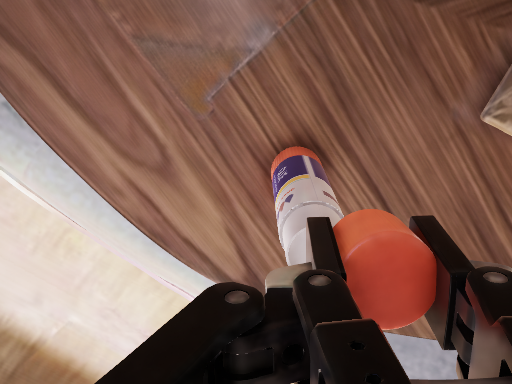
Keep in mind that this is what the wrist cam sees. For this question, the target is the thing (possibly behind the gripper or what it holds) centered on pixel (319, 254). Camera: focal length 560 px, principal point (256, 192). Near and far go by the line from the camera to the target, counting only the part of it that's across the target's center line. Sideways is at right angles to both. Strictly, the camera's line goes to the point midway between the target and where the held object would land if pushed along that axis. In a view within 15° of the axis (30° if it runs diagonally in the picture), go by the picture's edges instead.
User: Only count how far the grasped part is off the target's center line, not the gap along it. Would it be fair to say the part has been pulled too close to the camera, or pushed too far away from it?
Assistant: pulled

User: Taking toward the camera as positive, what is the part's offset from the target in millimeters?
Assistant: 10.8 mm

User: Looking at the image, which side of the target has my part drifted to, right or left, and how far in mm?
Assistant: Right, 15.4 mm

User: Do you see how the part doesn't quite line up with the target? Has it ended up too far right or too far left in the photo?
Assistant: It's ended up too far right.

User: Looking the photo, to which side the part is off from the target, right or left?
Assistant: Right

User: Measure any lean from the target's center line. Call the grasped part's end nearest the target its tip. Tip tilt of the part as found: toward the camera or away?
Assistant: As found, the tip is tilted 8.5° away from the camera.
